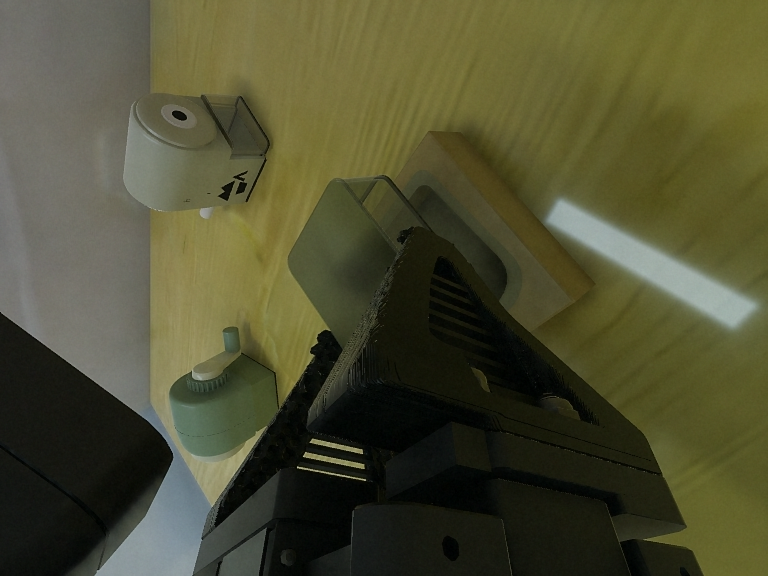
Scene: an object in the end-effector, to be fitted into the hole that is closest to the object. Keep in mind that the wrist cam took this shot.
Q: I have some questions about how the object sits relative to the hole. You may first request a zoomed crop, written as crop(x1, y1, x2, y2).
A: crop(330, 120, 630, 420)
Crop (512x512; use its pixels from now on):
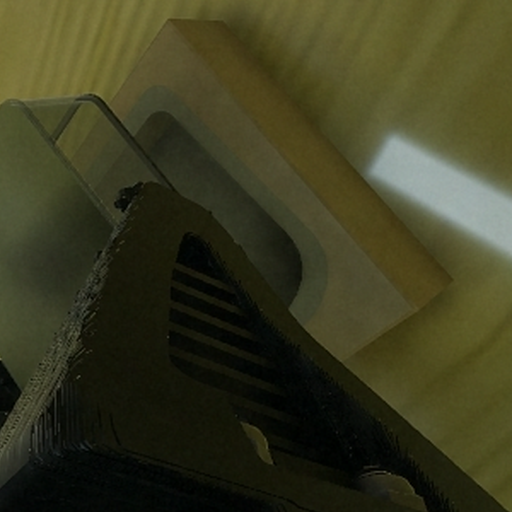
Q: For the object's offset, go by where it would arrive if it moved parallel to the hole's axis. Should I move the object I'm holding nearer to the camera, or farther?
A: I should move it farther.
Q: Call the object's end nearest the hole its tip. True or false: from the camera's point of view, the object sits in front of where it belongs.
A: True
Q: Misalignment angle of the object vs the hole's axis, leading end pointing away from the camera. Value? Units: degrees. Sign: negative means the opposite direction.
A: +1
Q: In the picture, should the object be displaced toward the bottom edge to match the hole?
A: Yes
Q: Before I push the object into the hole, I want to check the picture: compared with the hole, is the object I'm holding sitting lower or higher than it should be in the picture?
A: higher
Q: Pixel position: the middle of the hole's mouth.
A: [176, 251]
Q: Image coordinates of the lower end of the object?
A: [111, 257]
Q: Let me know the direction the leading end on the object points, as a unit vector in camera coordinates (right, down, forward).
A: [0.64, -0.26, 0.72]
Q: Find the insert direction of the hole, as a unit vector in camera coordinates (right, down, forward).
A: [0.66, -0.25, 0.71]
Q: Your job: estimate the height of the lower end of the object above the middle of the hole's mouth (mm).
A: 32
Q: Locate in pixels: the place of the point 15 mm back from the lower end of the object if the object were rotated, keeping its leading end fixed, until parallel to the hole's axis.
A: [65, 273]
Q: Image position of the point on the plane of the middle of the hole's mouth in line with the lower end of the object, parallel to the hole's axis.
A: [191, 230]
